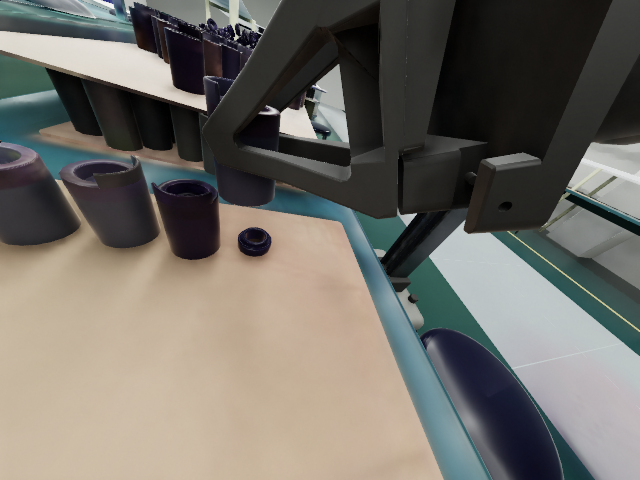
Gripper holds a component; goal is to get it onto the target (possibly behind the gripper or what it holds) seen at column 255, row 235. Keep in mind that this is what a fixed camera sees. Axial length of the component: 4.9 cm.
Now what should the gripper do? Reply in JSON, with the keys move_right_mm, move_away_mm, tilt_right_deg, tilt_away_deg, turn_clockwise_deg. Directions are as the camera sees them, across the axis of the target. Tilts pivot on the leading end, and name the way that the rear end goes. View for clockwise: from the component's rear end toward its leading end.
{"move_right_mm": 7.3, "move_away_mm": 8.8, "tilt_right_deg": 4, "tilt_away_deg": -2, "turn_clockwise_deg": 0}
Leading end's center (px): [247, 193]
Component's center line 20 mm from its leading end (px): [246, 158]
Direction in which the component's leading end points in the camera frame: [-0.22, 0.74, 0.63]
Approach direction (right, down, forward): [-0.30, 0.71, 0.63]
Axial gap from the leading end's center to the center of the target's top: 41.0 mm
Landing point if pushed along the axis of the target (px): [244, 242]
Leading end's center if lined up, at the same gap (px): [261, 187]
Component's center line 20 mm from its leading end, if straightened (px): [249, 159]
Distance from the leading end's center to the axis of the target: 11.4 mm
